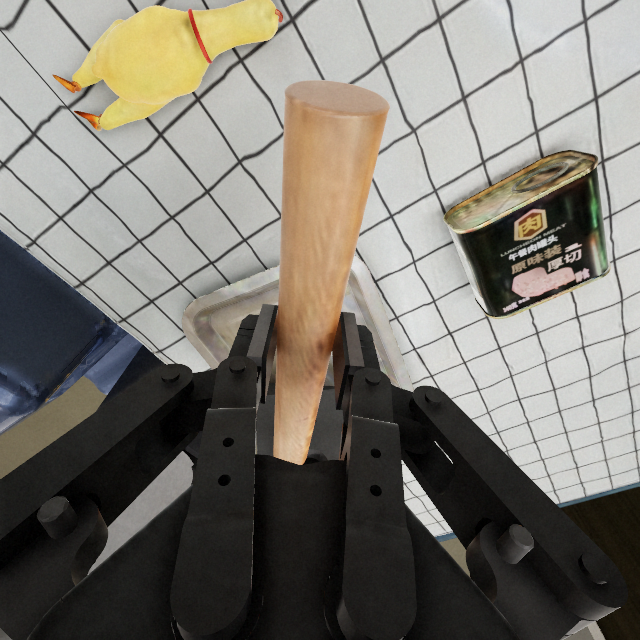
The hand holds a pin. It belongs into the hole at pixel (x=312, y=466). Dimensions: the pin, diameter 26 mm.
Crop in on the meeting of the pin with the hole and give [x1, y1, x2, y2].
[230, 390, 360, 520]
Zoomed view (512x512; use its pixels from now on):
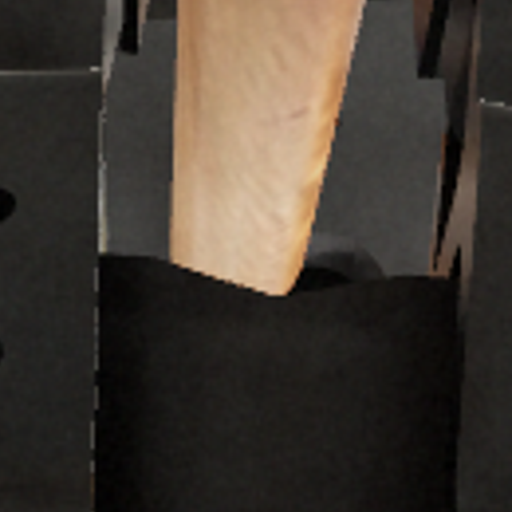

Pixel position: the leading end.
(238, 245)

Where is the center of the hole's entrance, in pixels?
(324, 302)

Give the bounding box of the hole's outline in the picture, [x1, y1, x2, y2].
[257, 234, 390, 375]

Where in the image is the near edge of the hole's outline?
(307, 372)

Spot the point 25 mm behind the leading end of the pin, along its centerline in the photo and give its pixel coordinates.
(244, 196)

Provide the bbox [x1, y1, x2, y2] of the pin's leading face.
[170, 179, 304, 315]

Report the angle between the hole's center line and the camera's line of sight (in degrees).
18.8

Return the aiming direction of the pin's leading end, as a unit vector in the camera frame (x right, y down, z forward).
[-0.11, 0.66, 0.75]

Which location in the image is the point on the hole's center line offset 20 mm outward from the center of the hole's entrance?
(337, 267)

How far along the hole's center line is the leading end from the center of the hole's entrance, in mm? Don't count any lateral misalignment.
14.0 mm

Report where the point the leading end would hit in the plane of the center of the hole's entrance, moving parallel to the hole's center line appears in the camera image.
(233, 270)

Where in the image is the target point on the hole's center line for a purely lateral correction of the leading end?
(333, 278)

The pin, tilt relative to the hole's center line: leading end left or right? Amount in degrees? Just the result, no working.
1.1° right

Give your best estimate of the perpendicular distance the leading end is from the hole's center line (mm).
19.5
